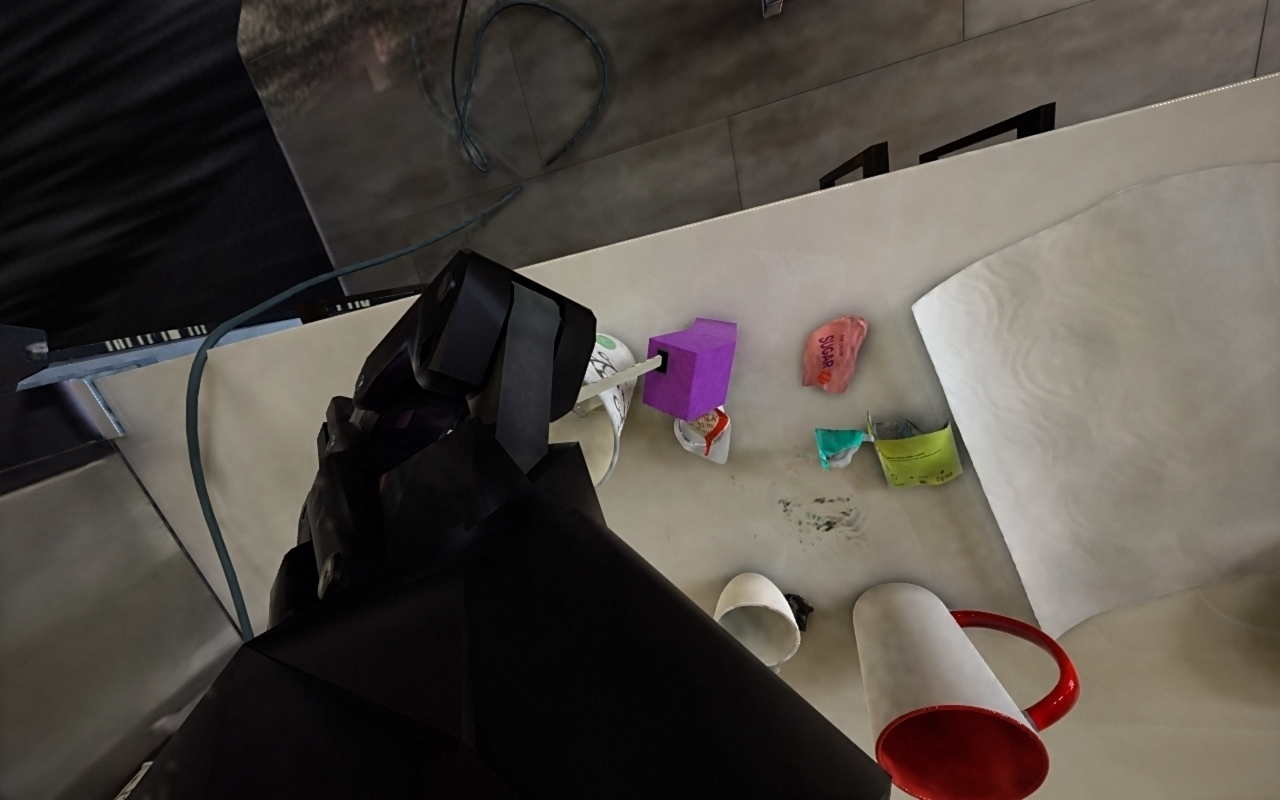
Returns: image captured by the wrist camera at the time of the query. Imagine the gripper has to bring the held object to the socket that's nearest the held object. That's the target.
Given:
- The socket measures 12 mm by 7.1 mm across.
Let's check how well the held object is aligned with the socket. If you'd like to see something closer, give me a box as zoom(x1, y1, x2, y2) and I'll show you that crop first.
zoom(600, 300, 700, 400)
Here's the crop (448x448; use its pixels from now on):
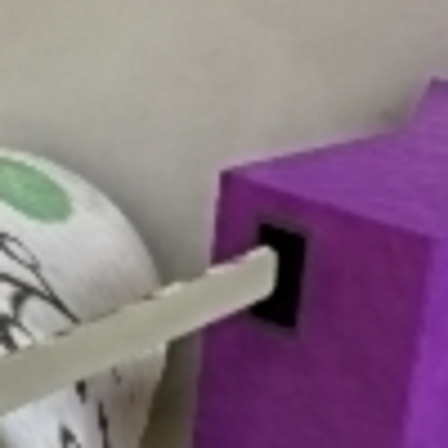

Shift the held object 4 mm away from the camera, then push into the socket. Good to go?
No. Swing the held object's back end 5° up in the image and 2° away from the camera, pivoting on its leading end. Then make that move, and push it straight in.

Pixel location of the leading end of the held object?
(271, 268)

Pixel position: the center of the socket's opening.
(277, 276)

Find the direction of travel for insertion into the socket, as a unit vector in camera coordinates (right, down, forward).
[0.65, -0.24, 0.72]

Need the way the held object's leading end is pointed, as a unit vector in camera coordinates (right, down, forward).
[0.60, -0.31, 0.73]

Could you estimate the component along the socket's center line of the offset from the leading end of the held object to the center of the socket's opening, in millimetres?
6

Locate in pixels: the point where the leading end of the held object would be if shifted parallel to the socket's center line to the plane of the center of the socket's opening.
(302, 260)

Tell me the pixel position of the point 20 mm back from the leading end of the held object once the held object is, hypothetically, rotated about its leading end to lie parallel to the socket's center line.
(160, 301)

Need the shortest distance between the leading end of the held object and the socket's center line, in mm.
5
